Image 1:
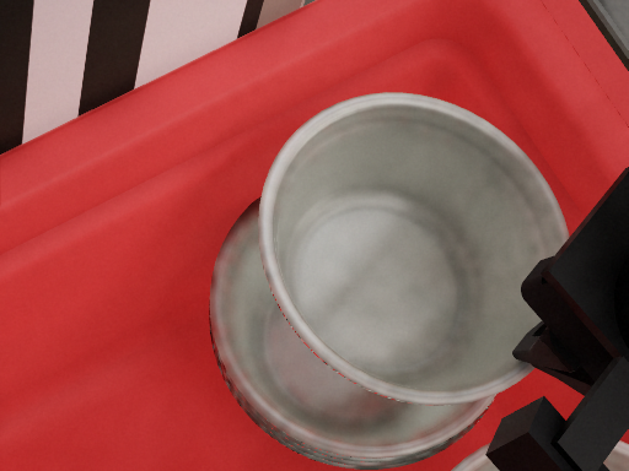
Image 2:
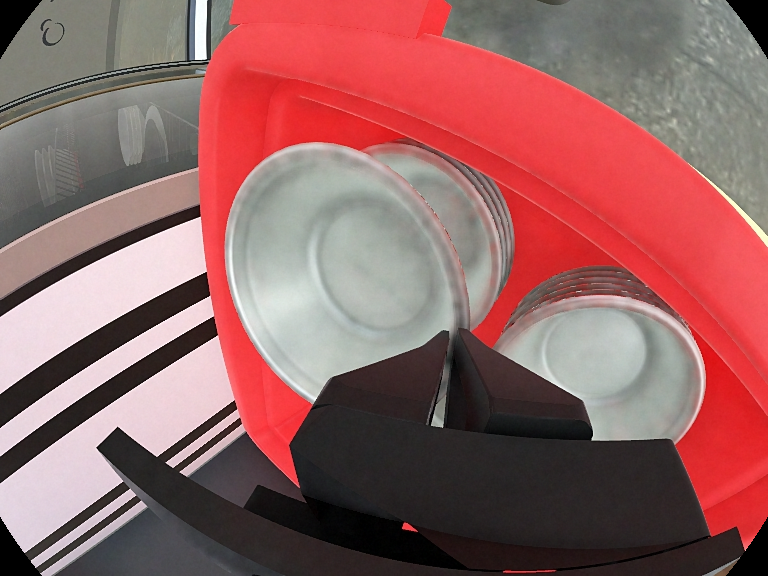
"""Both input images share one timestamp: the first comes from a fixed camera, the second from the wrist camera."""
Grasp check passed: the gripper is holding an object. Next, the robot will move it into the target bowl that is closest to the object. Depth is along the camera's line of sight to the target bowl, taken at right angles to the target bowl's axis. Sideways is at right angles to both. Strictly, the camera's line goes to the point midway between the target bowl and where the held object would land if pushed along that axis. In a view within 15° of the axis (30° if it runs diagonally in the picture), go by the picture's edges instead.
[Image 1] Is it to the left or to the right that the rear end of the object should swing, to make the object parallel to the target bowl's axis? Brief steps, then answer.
Leading end at [377, 287]
50 mm back along its center line: [416, 248]
If it were straight, that would be at [398, 248]
The difference has a component of 16.1 px to the right
At about 2.27 px/mm, that's 16.1 / 2.27 = 7.1 mm
Its rear end leans asin(7.1 / 50) = 8° that way, so its leading end points to the left
Answer: left
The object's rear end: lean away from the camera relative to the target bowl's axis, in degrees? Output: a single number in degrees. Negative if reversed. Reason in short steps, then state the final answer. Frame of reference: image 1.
Leading end at [377, 287]
50 mm back along its center line: [416, 248]
If it were straight, that would be at [398, 248]
The difference has a component of 9.0 px further from the camera
At about 2.07 px/mm, that's 9.0 / 2.07 = 4.3 mm
Its rear end leans asin(4.3 / 50) = 5° that way, so its leading end points nearer to the camera
Answer: 5
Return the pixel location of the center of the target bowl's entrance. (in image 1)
[365, 307]
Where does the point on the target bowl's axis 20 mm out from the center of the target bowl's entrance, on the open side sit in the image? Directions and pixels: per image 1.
[372, 292]
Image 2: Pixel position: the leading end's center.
[371, 269]
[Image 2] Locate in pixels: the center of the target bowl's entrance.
[394, 254]
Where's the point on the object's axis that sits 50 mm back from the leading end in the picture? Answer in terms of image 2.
[320, 300]
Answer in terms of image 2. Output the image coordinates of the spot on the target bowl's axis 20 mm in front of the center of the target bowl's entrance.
[377, 265]
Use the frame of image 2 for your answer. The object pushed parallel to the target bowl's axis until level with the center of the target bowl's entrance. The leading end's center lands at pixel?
[396, 254]
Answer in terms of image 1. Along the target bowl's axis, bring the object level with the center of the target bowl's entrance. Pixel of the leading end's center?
[367, 308]
